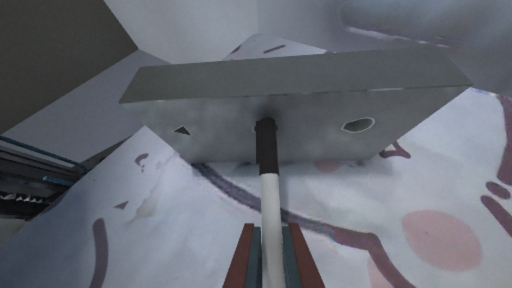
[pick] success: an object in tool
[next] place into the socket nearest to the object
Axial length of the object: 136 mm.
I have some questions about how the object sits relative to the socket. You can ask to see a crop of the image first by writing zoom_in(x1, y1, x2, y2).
zoom_in(180, 80, 310, 210)
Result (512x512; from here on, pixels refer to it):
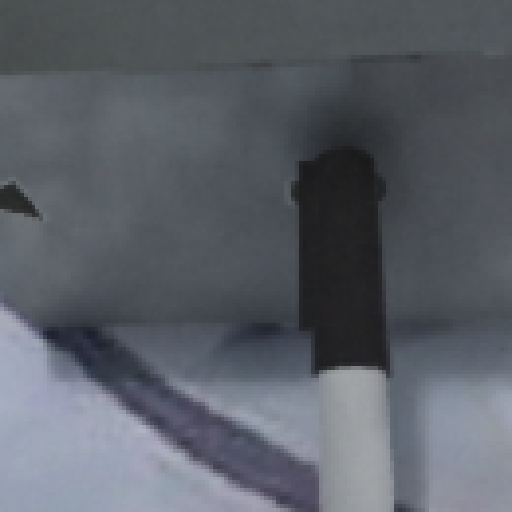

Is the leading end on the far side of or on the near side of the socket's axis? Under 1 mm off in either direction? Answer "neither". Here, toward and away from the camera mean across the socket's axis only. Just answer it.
near side

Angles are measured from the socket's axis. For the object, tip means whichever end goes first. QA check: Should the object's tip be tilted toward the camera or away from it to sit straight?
The tip should be tilted 6° away from the camera.

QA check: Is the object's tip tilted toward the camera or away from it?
The tip is tilted 6° toward the camera.

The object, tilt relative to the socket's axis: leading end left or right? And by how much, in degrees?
left, 1°
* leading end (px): (337, 161)
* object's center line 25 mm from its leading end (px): (342, 312)
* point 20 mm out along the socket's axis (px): (340, 294)
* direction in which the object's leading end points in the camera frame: [0.00, -0.92, 0.39]
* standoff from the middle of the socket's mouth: 1.9 mm
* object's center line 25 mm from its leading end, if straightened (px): (339, 305)
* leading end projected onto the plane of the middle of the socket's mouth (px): (337, 151)
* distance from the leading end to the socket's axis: 11.0 mm
